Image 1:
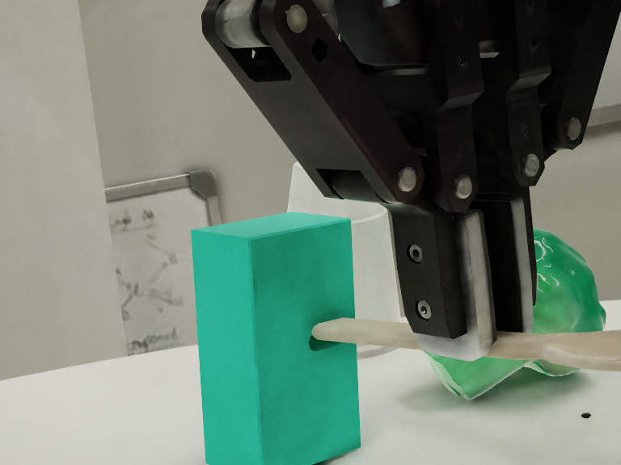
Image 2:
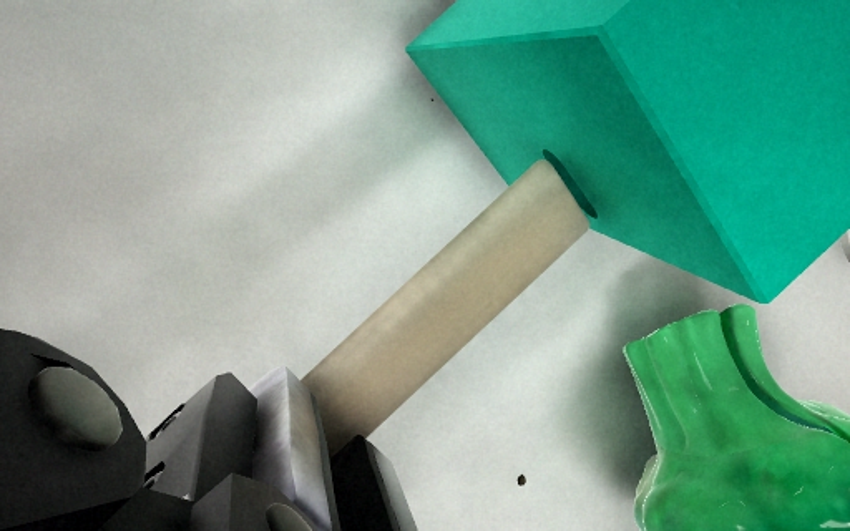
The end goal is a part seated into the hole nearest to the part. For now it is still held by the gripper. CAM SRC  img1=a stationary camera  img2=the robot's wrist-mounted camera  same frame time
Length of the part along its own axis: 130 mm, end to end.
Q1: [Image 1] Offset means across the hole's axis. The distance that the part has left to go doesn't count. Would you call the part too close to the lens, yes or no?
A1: Yes
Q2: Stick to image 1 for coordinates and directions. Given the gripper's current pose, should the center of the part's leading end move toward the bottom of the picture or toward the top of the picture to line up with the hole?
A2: Down
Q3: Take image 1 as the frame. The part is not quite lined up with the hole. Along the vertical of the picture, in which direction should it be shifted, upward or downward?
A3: Downward
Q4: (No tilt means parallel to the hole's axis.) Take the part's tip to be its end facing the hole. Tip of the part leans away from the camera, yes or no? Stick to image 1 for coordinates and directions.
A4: Yes
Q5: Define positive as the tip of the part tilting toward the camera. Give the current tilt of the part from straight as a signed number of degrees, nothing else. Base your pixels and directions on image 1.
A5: -4
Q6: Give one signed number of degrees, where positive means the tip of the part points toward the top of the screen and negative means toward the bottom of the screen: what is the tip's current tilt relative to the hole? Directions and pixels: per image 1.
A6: -5
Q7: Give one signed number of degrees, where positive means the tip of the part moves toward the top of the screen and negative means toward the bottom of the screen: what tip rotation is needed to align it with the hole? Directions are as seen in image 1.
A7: 5
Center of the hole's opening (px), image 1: (327, 338)
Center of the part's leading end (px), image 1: (328, 328)
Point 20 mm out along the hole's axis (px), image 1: (377, 349)
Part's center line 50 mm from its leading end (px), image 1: (456, 338)
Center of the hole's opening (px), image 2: (570, 184)
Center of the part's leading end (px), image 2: (567, 192)
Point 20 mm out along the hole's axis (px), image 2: (476, 271)
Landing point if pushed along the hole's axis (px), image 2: (577, 182)
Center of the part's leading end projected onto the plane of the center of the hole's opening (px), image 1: (323, 327)
